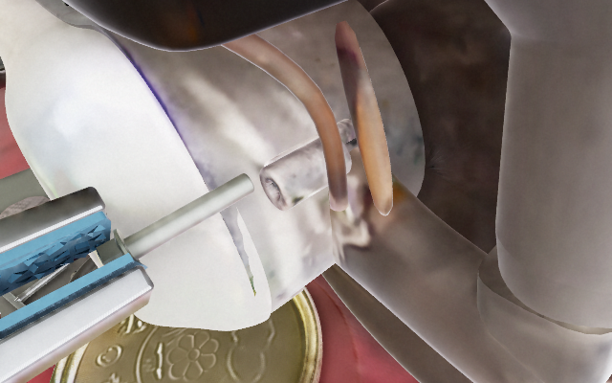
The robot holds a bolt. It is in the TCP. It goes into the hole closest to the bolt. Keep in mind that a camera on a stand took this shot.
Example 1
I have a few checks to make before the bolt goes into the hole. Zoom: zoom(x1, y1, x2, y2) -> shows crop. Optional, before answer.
zoom(130, 90, 300, 260)
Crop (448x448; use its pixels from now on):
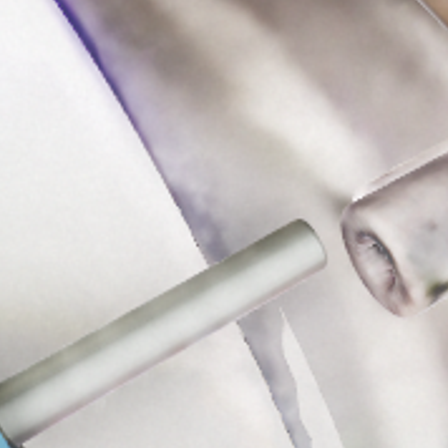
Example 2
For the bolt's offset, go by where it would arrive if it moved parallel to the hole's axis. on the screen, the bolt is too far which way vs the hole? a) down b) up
b
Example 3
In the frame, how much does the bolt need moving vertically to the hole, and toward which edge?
5.3 mm, toward the bottom edge
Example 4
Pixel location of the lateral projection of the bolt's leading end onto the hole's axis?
(323, 292)
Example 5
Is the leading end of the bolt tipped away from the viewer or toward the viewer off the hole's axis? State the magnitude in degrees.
toward, 5.6°
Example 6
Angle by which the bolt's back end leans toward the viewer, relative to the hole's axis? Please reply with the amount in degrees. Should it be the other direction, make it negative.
-5.6
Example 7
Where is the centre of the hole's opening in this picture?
(376, 263)
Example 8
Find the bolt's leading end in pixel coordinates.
(315, 241)
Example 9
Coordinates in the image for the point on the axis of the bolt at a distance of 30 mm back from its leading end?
(41, 395)
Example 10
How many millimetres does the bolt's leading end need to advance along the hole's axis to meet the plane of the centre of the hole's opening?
7.1 mm
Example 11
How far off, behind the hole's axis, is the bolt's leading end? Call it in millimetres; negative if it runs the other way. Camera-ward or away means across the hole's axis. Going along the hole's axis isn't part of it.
-5.9
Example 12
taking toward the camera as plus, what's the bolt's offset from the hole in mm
+5.9 mm
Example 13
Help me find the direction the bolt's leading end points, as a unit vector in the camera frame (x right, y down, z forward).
[0.80, -0.49, 0.35]
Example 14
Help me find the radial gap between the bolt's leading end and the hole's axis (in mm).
7.9 mm
